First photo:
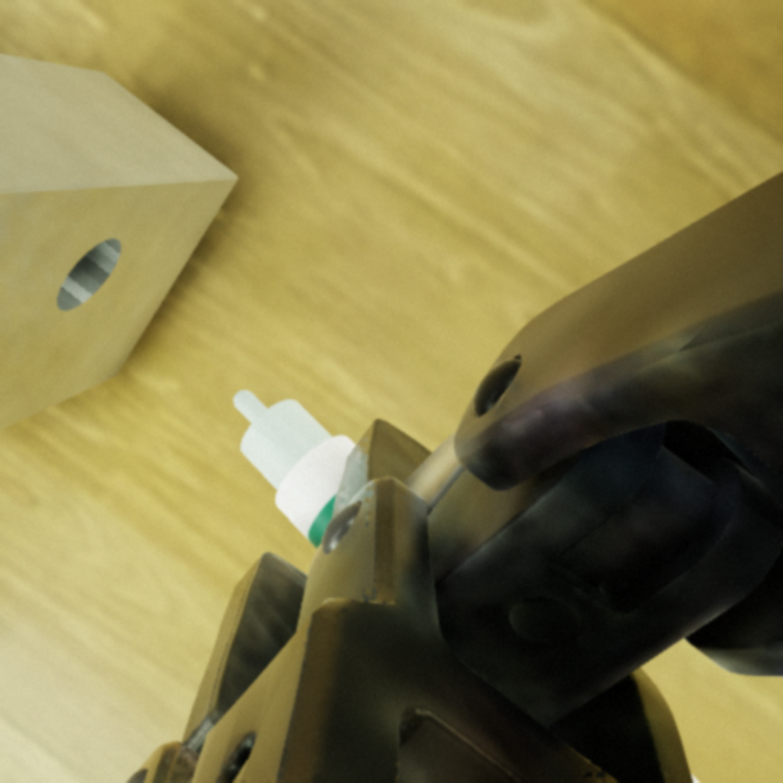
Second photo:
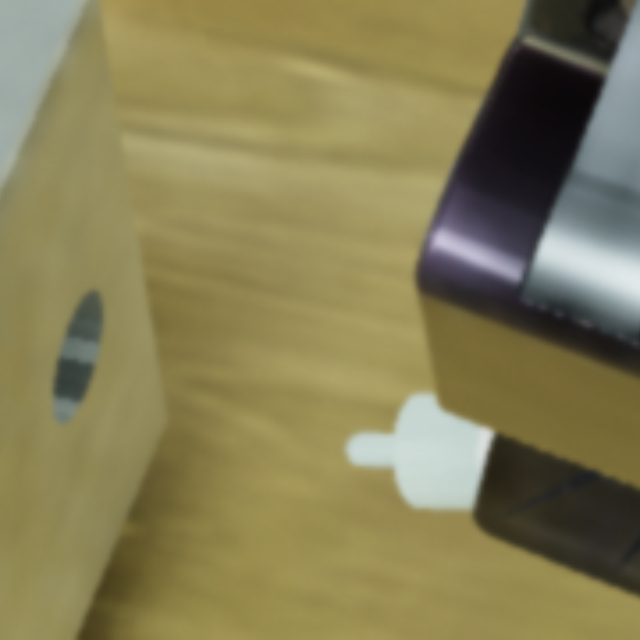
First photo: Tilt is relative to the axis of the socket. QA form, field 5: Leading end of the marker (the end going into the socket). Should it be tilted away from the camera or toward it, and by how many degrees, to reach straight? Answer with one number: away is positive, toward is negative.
-20°
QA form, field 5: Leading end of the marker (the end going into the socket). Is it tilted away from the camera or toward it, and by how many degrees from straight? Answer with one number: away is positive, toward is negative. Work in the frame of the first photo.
20°
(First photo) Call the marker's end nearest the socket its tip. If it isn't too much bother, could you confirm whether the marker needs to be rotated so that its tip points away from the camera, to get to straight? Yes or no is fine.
No
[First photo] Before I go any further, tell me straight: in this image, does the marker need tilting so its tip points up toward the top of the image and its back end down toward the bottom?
No
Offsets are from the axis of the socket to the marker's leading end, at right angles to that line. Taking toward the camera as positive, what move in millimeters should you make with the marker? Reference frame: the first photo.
2.2 mm
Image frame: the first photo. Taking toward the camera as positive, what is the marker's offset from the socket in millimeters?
-2.2 mm
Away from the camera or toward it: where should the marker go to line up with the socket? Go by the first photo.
Toward it
